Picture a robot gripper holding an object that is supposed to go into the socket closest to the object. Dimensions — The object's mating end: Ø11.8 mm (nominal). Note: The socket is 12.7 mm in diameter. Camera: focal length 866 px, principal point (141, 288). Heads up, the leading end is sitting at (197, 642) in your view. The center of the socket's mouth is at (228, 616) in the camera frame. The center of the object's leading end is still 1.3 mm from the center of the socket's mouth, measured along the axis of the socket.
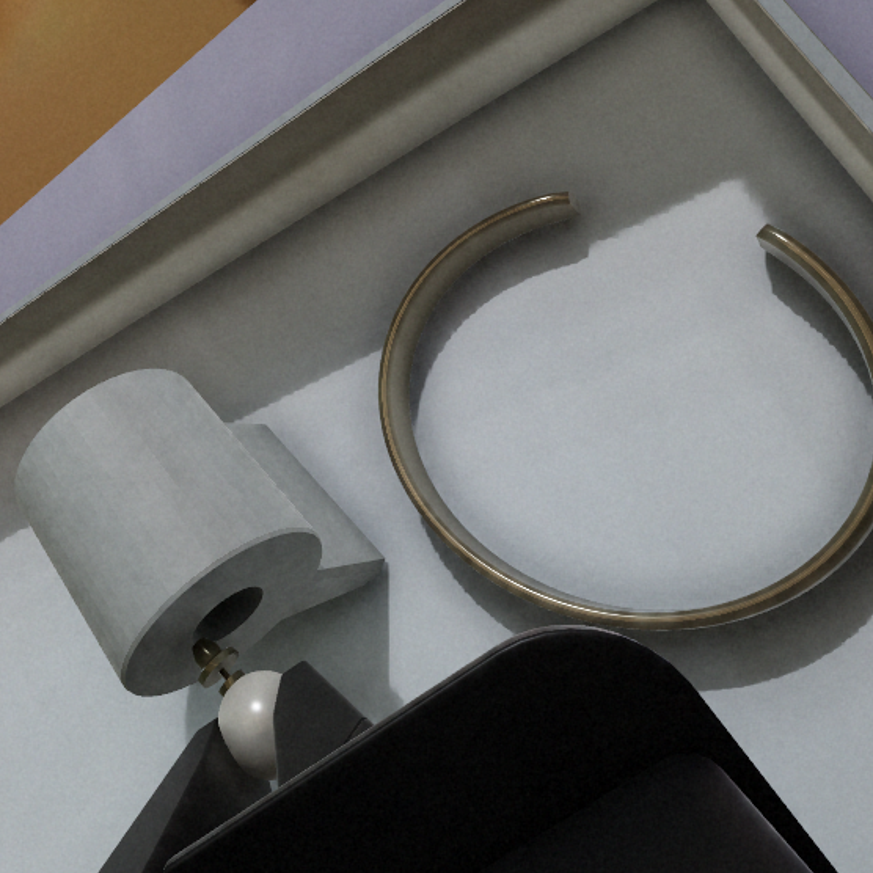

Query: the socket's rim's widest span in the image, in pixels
87

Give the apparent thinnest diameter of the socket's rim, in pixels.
30

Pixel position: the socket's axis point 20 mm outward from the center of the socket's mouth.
(316, 741)

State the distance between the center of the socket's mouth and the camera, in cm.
13.6 cm

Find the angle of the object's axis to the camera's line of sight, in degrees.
74.3

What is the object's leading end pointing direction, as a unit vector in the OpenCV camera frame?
[-0.63, -0.55, 0.56]

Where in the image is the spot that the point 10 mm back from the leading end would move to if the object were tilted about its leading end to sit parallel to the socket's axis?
(238, 704)

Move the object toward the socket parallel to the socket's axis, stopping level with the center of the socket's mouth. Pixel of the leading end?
(192, 634)

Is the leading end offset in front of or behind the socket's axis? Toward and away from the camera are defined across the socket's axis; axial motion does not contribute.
In front

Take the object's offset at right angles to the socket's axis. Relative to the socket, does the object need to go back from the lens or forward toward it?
Back from the lens, 3.0 mm.

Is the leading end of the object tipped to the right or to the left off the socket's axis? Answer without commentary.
Left

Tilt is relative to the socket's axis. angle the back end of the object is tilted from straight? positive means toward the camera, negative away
-3.5°

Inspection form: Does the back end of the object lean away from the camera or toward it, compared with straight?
The back end leans 3.5° away from the camera.
